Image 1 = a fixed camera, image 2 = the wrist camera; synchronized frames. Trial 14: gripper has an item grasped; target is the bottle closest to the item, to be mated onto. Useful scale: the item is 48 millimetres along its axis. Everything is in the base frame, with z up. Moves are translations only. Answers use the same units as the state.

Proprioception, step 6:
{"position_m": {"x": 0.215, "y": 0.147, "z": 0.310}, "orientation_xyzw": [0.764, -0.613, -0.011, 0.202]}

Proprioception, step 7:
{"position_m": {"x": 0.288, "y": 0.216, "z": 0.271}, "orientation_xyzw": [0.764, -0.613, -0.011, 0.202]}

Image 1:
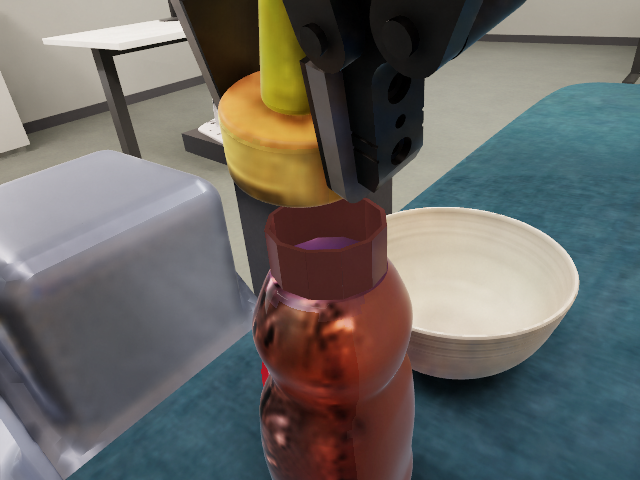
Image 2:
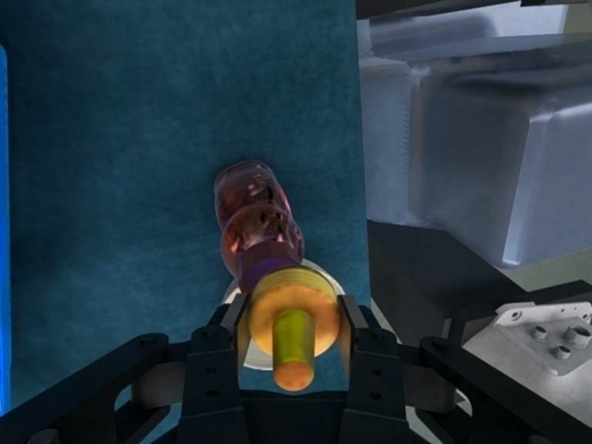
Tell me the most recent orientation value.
[0.764, -0.613, -0.011, 0.202]
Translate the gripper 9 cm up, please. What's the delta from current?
{"x": 0.000, "y": 0.000, "z": 0.090}
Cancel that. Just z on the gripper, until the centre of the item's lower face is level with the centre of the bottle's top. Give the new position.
{"x": 0.288, "y": 0.216, "z": 0.255}
